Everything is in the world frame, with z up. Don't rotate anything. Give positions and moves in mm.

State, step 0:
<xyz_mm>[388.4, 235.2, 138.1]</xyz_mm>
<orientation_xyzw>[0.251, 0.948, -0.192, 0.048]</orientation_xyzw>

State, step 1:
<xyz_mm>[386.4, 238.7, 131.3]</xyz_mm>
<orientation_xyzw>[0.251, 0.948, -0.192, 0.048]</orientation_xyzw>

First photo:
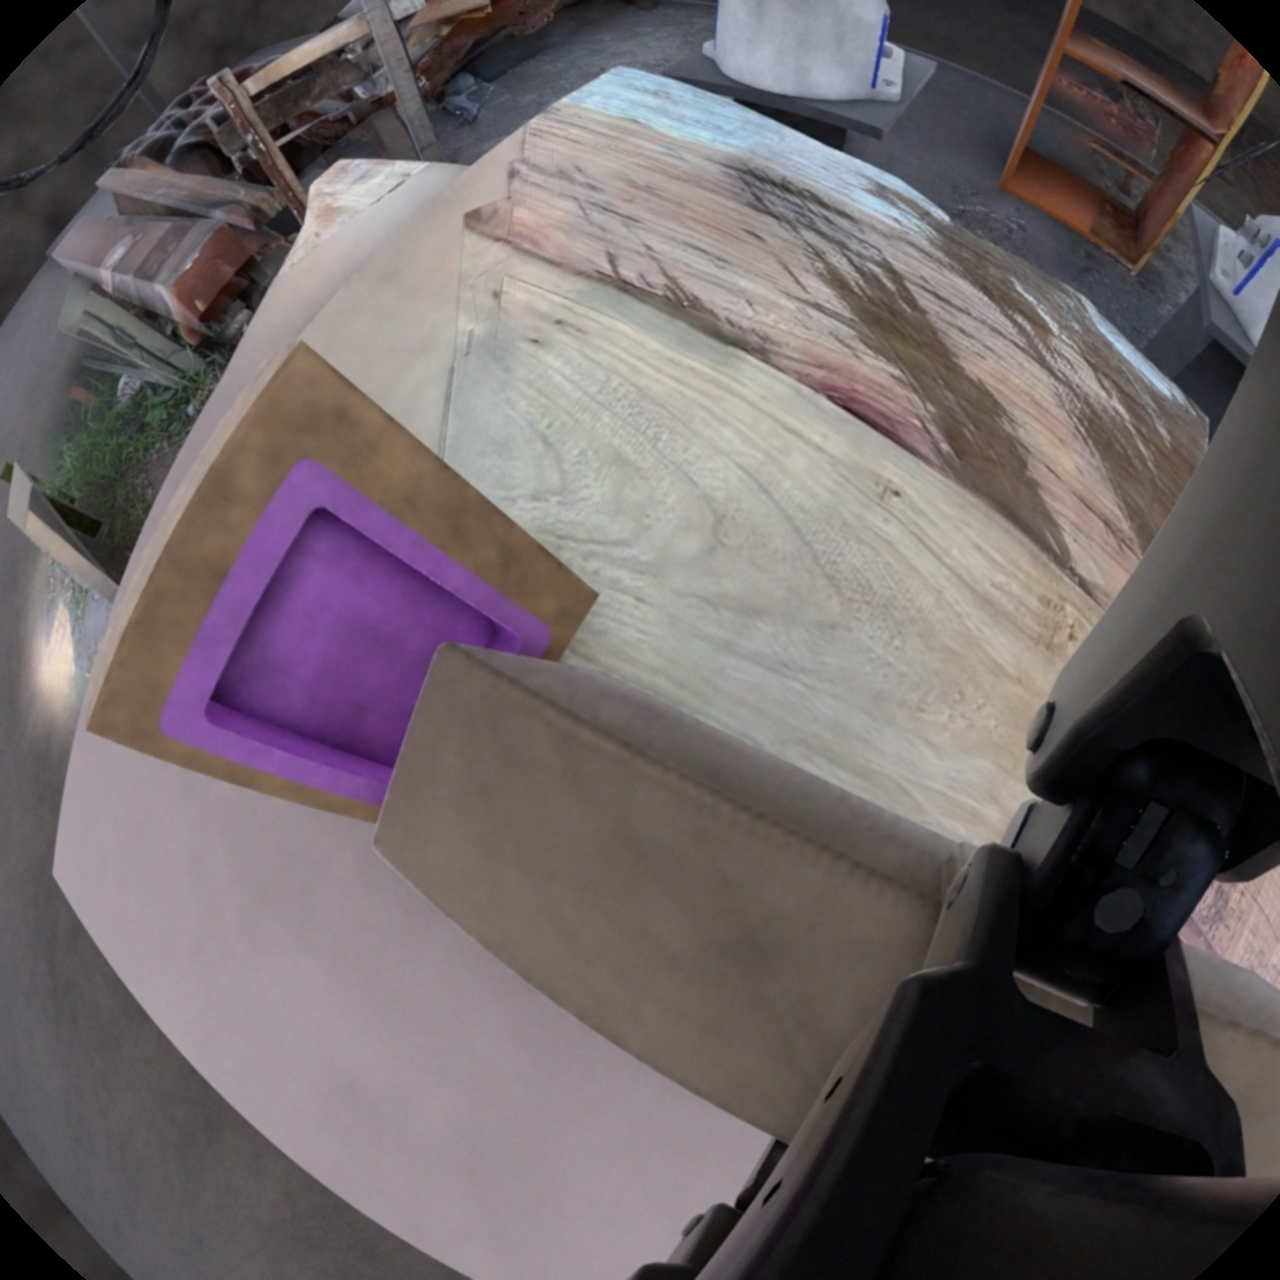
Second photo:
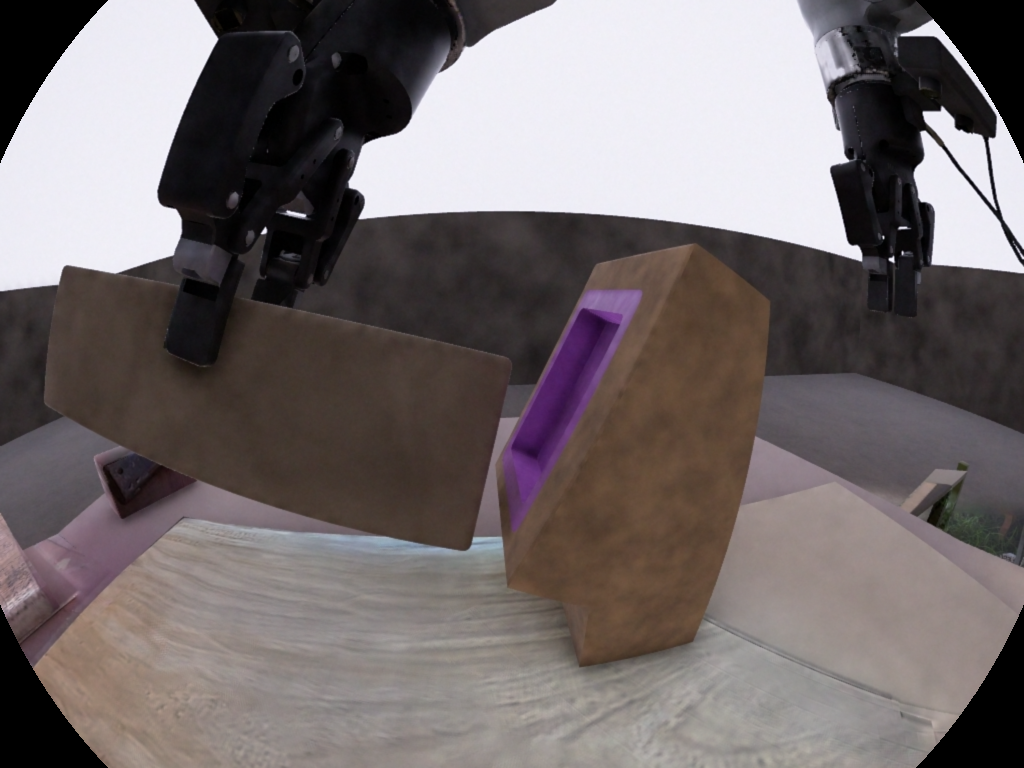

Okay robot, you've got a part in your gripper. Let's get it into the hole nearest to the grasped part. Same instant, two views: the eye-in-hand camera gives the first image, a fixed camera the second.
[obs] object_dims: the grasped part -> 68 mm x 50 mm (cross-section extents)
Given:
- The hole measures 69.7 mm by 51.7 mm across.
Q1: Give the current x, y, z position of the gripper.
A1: [386.4, 238.7, 131.3]

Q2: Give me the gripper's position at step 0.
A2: [388.4, 235.2, 138.1]

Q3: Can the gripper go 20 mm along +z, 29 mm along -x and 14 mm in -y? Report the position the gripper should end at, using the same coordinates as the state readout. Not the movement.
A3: [357.4, 224.7, 151.3]
